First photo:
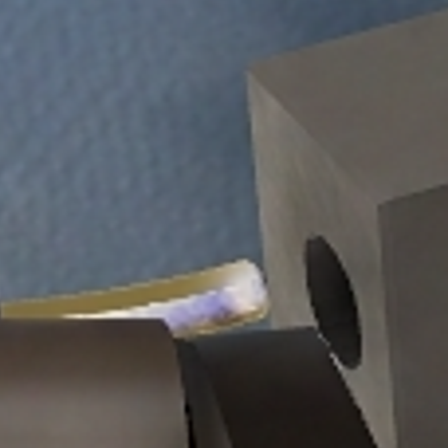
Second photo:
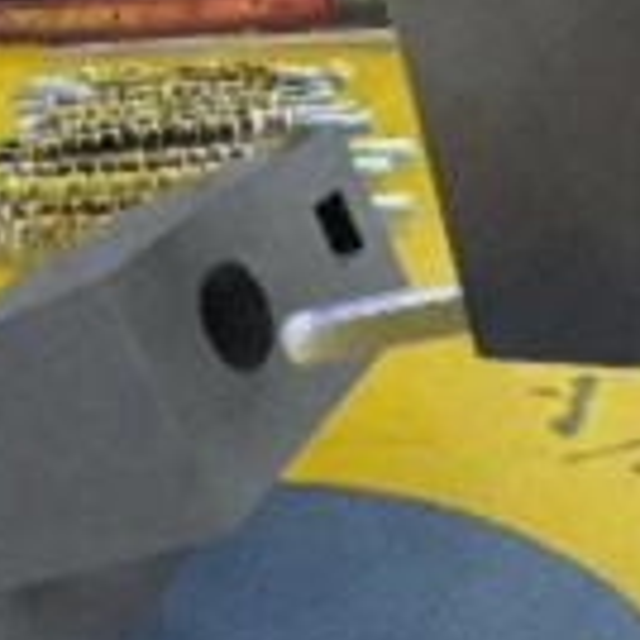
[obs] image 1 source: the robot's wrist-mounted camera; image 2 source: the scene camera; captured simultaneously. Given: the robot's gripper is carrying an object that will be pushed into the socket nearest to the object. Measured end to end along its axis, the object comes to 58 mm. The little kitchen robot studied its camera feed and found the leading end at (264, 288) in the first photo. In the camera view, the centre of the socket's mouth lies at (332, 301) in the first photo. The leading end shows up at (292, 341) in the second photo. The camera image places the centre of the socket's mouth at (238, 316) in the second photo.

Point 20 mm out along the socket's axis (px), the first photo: (3, 396)
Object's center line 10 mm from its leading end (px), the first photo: (96, 310)
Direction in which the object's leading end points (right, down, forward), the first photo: [0.99, -0.10, 0.13]
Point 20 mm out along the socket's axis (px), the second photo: (517, 220)
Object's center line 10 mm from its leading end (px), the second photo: (427, 317)
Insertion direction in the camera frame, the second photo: [-0.89, 0.23, 0.40]
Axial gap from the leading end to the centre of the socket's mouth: 3.0 mm
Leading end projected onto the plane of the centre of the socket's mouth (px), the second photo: (254, 353)
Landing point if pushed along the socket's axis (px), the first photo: (312, 275)
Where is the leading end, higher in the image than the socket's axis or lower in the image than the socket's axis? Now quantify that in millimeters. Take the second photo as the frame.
2.6 mm lower
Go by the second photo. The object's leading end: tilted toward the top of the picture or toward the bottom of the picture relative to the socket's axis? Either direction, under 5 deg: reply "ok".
Up
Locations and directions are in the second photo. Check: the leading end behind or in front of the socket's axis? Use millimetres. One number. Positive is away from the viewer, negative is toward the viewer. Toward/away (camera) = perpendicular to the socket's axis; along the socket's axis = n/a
0.4
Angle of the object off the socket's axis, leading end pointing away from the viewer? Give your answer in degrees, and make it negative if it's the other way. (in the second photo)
5
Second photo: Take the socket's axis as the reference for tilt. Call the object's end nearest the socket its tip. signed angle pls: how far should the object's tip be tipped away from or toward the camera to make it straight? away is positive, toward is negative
-5°
